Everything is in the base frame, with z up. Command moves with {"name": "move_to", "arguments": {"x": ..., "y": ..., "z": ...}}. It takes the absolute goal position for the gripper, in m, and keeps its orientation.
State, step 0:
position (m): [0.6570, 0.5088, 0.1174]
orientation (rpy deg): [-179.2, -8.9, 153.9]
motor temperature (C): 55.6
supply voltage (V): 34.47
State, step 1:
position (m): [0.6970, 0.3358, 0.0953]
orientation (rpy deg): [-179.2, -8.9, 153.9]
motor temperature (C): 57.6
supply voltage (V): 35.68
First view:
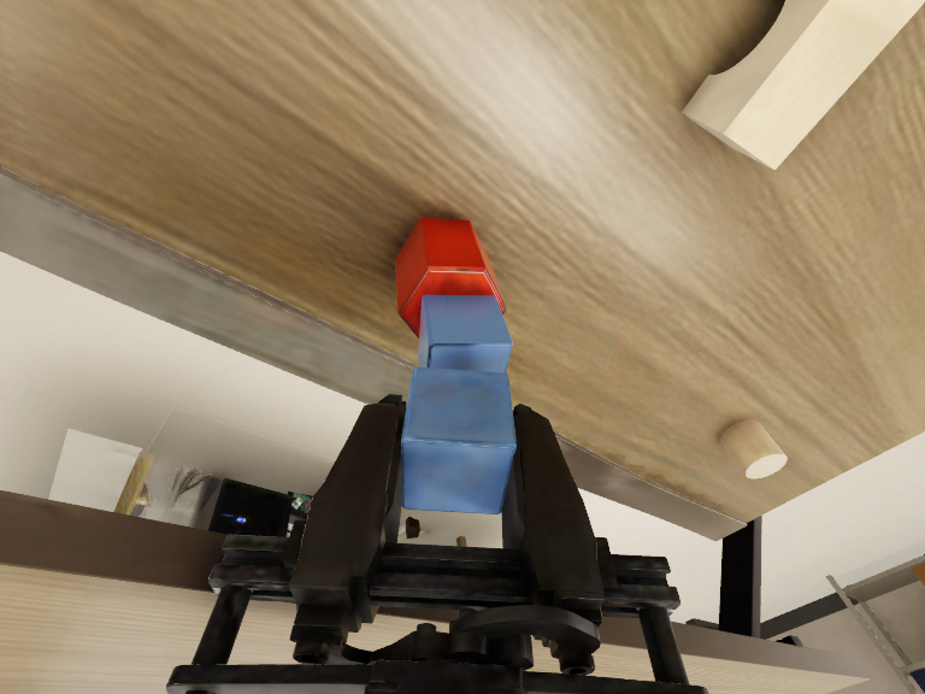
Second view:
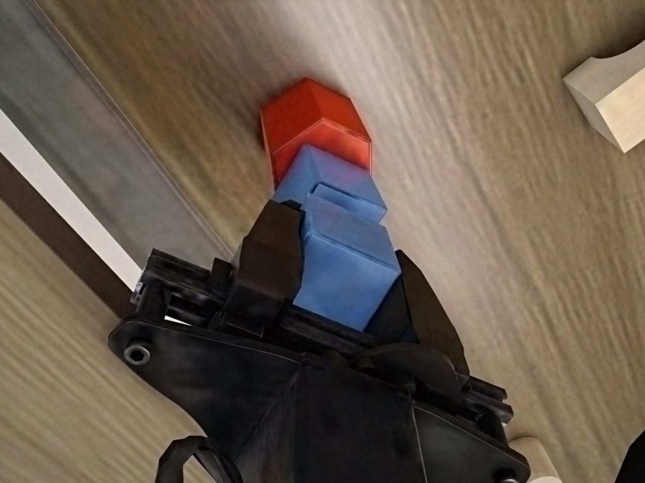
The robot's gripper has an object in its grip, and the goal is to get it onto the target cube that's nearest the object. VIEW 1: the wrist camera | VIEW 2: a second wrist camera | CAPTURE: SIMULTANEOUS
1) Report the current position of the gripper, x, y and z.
[0.6970, 0.3358, 0.0953]

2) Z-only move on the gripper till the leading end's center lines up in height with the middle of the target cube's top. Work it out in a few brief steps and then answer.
Now at [0.6970, 0.3358, 0.0953]
Move by [0.0000, 0.0000, -0.0127]
x: 0.6970 + 0.0000 = 0.6970
y: 0.3358 + 0.0000 = 0.3358
z: 0.0953 - 0.0127 = 0.0826
Answer: {"name": "move_to", "arguments": {"x": 0.6970, "y": 0.3358, "z": 0.0826}}

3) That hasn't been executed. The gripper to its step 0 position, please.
{"name": "move_to", "arguments": {"x": 0.6570, "y": 0.5088, "z": 0.1174}}
